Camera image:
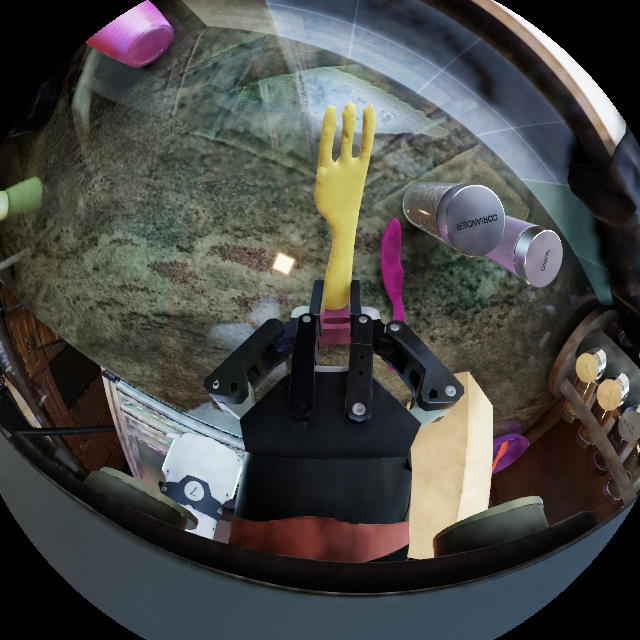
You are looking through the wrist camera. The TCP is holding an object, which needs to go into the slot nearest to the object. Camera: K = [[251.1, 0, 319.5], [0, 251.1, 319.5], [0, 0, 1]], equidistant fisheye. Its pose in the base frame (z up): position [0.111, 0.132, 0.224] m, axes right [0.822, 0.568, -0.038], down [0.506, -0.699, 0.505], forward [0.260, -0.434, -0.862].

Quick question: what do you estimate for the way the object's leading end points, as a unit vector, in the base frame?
[0.46, -0.68, -0.57]
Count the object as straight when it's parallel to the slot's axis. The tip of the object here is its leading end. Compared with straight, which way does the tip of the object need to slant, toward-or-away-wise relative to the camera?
Toward the camera
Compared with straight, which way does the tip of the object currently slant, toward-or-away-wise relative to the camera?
Away from the camera
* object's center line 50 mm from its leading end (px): [336, 274]
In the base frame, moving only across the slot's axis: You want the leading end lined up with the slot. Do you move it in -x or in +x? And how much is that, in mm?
+x, 5.6 mm
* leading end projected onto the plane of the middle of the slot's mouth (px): [333, 309]
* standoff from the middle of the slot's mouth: 0.9 mm
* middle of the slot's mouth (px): [337, 320]
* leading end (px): [333, 308]
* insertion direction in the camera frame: [0.00, 0.45, 0.89]
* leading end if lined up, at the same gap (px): [337, 320]
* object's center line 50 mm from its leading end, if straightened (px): [337, 272]
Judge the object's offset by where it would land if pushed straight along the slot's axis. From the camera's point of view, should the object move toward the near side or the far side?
Toward the near side.
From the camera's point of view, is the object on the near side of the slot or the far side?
The far side.
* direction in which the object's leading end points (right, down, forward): [0.01, 0.42, 0.91]
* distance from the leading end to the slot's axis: 11.1 mm
